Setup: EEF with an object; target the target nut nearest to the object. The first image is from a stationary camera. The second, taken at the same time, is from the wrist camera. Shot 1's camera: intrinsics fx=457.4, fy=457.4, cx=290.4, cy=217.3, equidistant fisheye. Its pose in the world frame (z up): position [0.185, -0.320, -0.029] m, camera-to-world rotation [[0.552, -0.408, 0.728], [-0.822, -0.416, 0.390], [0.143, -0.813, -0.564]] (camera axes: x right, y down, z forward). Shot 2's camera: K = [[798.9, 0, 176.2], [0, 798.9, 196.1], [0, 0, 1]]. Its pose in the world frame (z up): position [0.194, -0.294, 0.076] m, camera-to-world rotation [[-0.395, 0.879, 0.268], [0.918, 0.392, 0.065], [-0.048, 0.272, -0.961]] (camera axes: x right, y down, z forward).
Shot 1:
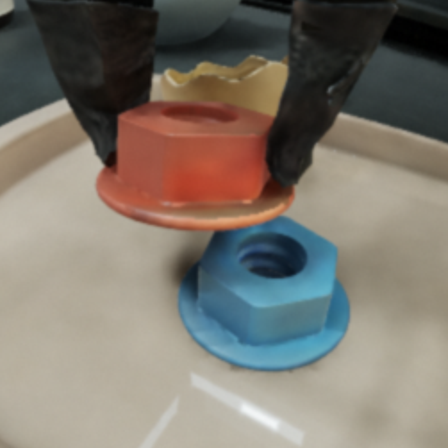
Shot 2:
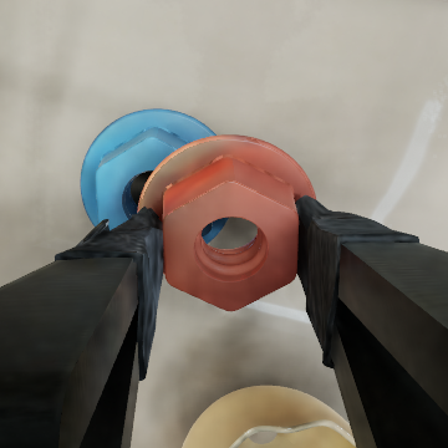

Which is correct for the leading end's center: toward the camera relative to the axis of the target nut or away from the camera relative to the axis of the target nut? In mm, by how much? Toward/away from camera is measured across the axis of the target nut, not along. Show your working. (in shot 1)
Shot 1: leading end at (195, 188), target nut at (272, 253)
Shot 2: leading end at (227, 216), target nut at (153, 201)
Let g be the gap along the axis, d the offset away from shot 1's camera, and s the offset to the right in shot 1
s ≈ -14.6 mm
In shot 1 it looks 9.0 mm out along the axis: 0.78 g + 0.63 d + 0.07 s = 9.0
In shot 2 it looks -1.0 mm out along the axis: 0.29 g + 0.84 d + 0.46 s = -1.0
Solving: g = 10.2 mm, d = 3.3 mm
Final answer: Away, 3.3 mm
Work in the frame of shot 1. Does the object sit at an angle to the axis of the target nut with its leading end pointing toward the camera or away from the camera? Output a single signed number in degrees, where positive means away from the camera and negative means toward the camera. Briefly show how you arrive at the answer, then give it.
If it were straight, the object would be seen about 58° from end-on
It's seen about 68° from end-on
Its rear end leans 68 - 58 = 10° away from the camera, so its leading end points toward the camera
Final answer: -10
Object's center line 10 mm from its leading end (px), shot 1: (198, 132)
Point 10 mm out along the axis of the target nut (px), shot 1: (279, 208)
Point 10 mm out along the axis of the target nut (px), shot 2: (149, 215)
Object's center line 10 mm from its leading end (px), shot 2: (230, 241)
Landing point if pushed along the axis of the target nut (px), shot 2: (226, 201)
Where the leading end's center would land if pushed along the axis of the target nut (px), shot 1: (193, 235)
